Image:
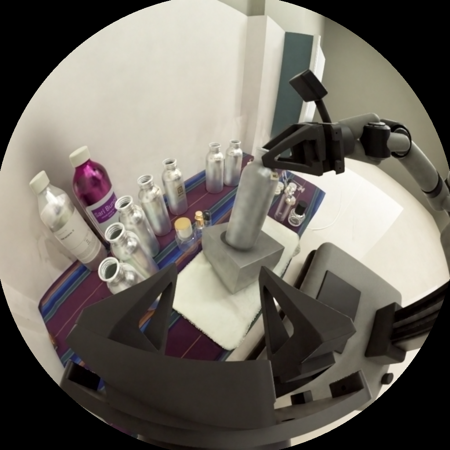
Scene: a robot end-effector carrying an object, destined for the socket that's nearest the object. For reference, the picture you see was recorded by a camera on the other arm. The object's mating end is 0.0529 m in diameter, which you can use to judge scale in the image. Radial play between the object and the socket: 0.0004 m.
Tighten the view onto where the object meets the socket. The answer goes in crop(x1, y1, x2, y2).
crop(180, 90, 340, 250)
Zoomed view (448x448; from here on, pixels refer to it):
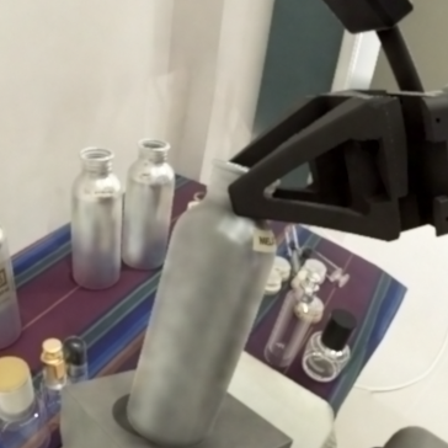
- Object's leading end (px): (168, 420)
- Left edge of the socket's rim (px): (112, 406)
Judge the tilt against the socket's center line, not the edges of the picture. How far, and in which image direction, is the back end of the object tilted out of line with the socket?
6.1° to the right
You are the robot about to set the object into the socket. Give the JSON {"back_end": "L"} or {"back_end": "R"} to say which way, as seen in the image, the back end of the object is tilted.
{"back_end": "R"}
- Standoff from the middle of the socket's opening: 0.0043 m
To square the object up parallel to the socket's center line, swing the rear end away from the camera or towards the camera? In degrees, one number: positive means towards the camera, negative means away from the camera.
-1.2
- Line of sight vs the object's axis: 54.7 degrees
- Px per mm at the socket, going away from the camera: 0.9
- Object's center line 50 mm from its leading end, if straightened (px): (183, 346)
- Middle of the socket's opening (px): (154, 414)
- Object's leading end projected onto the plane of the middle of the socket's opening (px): (167, 426)
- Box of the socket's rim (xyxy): [112, 391, 196, 440]
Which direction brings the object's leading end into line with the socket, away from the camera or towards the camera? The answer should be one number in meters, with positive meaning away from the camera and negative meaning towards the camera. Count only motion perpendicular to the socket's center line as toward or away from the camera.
0.0100
